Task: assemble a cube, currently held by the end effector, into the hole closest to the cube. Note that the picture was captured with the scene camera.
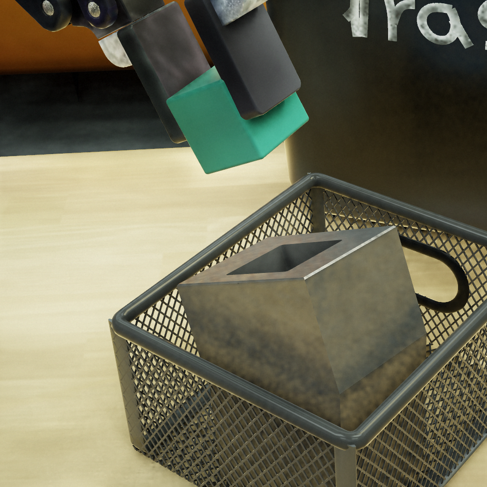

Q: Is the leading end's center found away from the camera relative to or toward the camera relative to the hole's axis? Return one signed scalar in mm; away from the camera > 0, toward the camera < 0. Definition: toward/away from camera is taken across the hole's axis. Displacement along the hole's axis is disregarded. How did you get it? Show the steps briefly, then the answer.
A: Leading end at (258, 147), hole at (284, 257)
Gap along the axis ≈ 35.7 mm
Pushed straight in, it lands at (292, 260)
Its miss has a component of 5.3 px toward the camera
Scale that way ≈ 0.72 px/mm
Offset = 5.3 / 0.72 = 7.4 mm
So: -7.4
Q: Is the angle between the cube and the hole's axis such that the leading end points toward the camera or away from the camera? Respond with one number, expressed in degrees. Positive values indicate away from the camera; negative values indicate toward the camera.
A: 5
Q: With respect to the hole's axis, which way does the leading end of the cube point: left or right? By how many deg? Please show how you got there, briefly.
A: Leading end at (258, 147)
20 mm back along its center line: (226, 88)
If it were straight, that would be at (238, 82)
The difference has a component of 13.1 px left
At about 3.43 px/mm, that's 13.1 / 3.43 = 3.8 mm
Its back end leans asin(3.8 / 20) = 11° that way, so its leading end points right
So: right, 11 deg
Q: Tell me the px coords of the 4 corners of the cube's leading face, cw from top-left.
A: (204, 176), (253, 136), (311, 119), (262, 159)
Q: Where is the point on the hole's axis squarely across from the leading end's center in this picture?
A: (250, 147)
